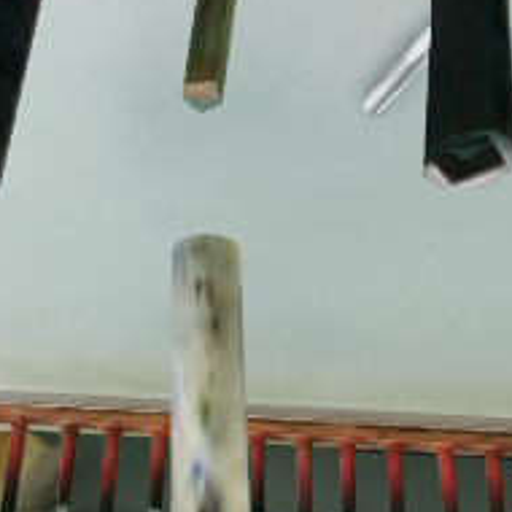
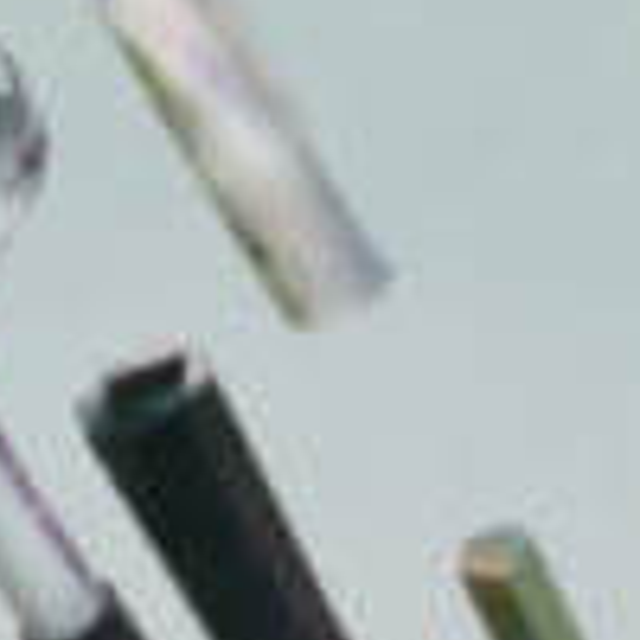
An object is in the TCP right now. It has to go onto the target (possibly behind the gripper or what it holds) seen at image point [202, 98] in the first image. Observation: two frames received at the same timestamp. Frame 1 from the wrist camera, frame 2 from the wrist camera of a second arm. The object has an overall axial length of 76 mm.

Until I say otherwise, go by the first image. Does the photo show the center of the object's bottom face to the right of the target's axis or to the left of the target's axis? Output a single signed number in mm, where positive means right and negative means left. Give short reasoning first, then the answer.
Leading end at (206, 253), target at (202, 98)
Gap along the axis ≈ 35.0 mm
Pushed straight on, it lands at (220, 100)
Its miss has a component of 17.7 px right
Scale that way ≈ 5.06 px/mm
Offset = 17.7 / 5.06 = 3.5 mm
Final answer: 3.5
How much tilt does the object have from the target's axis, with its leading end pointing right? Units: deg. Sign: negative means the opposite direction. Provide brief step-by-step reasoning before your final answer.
Leading end at (206, 253)
30 mm back along its center line: (208, 409)
If it were straight, that would be at (192, 409)
The difference has a component of 16.4 px right
At about 6.01 px/mm, that's 16.4 / 6.01 = 2.7 mm
Its rear end leans asin(2.7 / 30) = 5° that way, so its leading end points left
Final answer: -5
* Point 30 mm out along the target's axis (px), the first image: (189, 227)
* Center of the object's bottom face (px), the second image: (339, 292)
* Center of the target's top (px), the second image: (491, 549)
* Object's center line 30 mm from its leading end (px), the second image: (193, 48)
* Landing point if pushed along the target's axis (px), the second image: (469, 541)
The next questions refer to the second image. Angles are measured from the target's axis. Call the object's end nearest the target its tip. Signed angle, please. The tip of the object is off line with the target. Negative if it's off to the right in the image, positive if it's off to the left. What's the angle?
-3°
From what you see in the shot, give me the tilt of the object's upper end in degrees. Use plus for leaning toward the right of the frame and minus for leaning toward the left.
-3°
